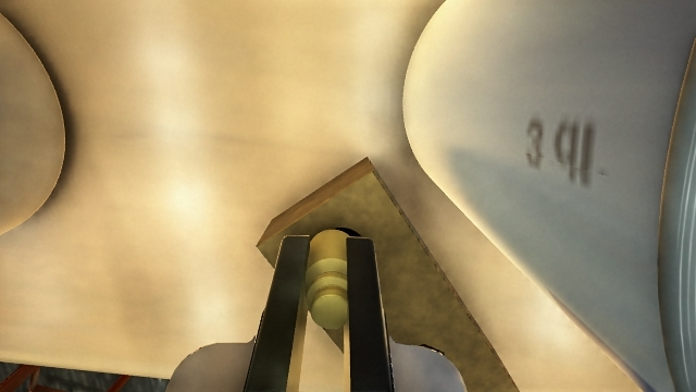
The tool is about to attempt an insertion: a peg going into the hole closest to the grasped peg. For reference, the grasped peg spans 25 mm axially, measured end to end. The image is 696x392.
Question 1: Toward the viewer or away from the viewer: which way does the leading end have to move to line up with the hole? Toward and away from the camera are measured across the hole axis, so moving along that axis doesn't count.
away

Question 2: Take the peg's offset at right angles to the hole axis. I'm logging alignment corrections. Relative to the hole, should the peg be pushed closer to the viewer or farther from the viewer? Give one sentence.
It should be pushed farther from the viewer.

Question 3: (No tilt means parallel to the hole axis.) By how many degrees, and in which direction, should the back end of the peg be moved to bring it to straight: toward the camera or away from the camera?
2.9°, toward the camera

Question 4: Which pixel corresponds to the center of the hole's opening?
(341, 253)

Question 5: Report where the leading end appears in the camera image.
(332, 250)

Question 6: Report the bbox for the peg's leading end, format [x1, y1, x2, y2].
[307, 227, 357, 272]

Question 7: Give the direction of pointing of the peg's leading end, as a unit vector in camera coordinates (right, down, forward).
[-0.02, -0.33, 0.95]

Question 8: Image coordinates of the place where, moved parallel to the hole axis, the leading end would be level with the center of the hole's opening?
(333, 245)
